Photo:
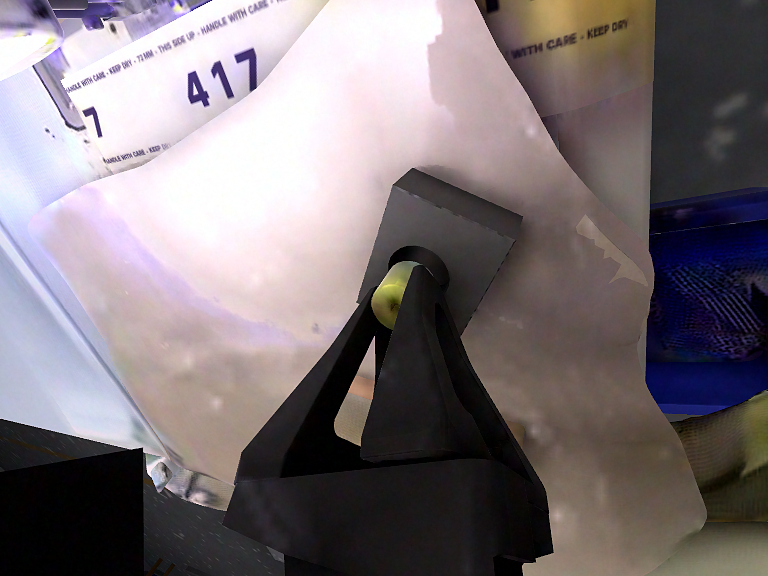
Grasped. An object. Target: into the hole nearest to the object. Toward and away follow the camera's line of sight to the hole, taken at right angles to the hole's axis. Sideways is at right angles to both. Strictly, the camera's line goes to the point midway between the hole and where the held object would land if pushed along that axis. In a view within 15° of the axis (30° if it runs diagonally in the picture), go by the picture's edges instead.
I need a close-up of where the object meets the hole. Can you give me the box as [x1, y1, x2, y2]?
[370, 220, 490, 340]
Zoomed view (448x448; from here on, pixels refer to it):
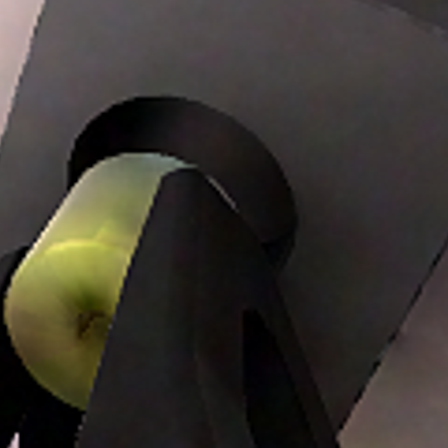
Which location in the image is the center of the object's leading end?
[154, 237]
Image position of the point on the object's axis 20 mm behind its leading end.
[100, 327]
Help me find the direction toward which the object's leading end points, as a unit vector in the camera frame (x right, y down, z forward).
[0.31, -0.44, 0.84]
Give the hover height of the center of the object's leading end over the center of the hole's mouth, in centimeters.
0.55 cm
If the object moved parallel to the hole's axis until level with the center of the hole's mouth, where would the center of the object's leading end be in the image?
[170, 211]
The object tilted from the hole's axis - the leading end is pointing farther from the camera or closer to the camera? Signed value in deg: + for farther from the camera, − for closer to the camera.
6
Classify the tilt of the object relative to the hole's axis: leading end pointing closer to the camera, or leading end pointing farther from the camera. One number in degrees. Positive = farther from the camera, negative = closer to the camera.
6
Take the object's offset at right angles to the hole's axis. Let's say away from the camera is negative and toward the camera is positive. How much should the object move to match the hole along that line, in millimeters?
+1.6 mm
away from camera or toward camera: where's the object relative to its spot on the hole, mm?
away from camera, 1.6 mm
